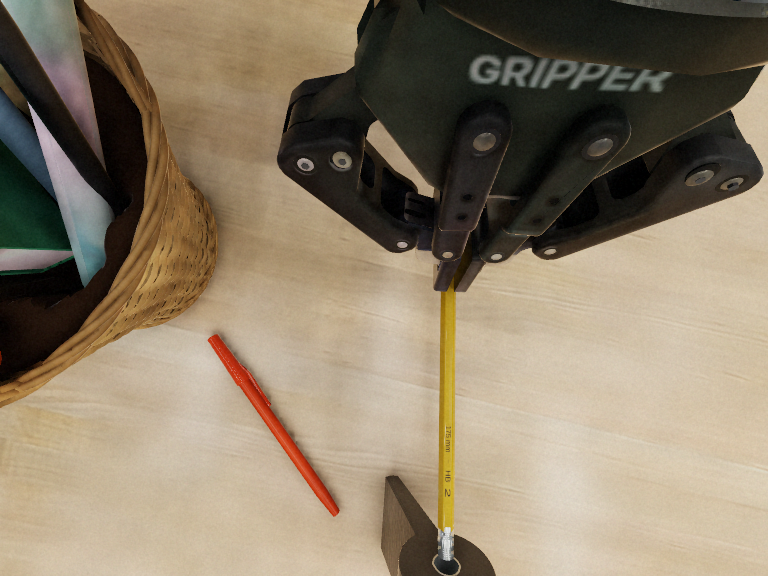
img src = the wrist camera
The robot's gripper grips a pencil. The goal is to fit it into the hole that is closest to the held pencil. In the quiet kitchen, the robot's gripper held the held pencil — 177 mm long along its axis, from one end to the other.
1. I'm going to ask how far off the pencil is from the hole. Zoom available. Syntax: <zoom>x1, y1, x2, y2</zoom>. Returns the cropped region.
<zoom>400, 466, 510, 576</zoom>
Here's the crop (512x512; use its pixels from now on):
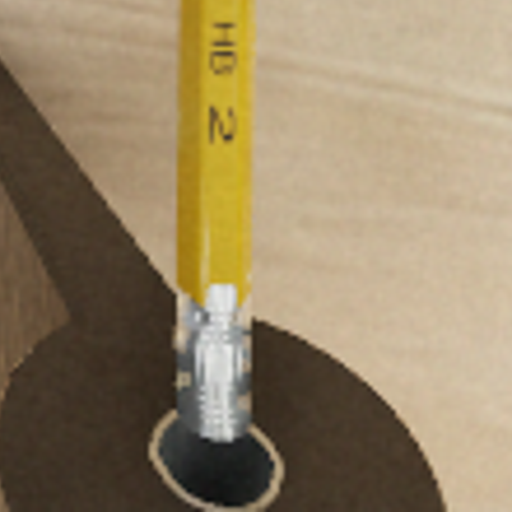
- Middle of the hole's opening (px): [215, 458]
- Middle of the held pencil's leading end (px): [213, 413]
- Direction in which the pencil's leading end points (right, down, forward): [-0.03, 0.99, -0.13]
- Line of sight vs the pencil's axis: 58°
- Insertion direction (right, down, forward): [-0.07, 1.00, -0.04]
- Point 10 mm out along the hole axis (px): [221, 357]
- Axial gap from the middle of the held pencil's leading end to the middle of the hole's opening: 5 mm
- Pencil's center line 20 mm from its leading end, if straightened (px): [225, 213]
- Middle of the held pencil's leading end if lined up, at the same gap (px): [218, 411]
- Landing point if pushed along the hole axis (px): [211, 461]

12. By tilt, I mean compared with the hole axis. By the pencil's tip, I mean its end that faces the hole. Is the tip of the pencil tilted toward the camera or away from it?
toward

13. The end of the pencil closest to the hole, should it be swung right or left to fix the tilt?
It should be swung left.

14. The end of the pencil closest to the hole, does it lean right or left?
It leans right.
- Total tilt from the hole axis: 5°
